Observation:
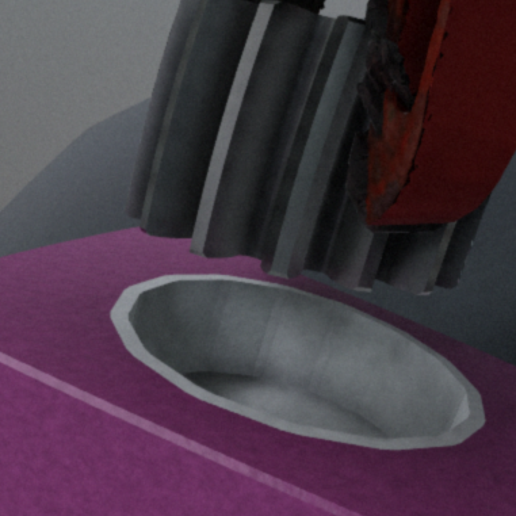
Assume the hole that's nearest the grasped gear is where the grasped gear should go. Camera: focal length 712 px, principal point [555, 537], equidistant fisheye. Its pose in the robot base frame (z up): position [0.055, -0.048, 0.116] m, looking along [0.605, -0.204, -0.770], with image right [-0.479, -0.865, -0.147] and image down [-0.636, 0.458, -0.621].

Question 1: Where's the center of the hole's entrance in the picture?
[304, 345]

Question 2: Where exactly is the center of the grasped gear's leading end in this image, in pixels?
[294, 237]

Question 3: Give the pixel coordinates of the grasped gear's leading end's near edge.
[272, 276]

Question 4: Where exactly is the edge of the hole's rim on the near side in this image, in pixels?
[288, 421]

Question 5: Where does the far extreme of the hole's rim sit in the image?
[316, 298]

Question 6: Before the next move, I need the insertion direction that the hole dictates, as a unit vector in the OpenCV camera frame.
[-0.43, 0.79, 0.43]

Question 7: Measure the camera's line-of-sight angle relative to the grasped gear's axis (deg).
79°

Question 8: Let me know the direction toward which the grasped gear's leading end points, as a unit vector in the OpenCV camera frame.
[-0.36, 0.81, 0.46]

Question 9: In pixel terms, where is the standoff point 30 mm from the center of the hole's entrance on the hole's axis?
[393, 119]

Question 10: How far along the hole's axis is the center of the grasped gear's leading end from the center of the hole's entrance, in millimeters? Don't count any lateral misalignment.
12.5 mm

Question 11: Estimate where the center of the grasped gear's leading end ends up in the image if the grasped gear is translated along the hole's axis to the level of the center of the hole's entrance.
[263, 328]

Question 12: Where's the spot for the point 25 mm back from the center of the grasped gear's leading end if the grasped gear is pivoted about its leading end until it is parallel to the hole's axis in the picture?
[373, 46]

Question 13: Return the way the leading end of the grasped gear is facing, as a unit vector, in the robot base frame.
[-0.06, 0.59, -0.81]

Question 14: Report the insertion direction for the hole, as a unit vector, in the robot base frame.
[-0.04, 0.65, -0.76]

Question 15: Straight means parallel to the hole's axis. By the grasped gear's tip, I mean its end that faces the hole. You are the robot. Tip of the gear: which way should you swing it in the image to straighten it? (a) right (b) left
b

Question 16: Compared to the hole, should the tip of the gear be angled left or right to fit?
Left.
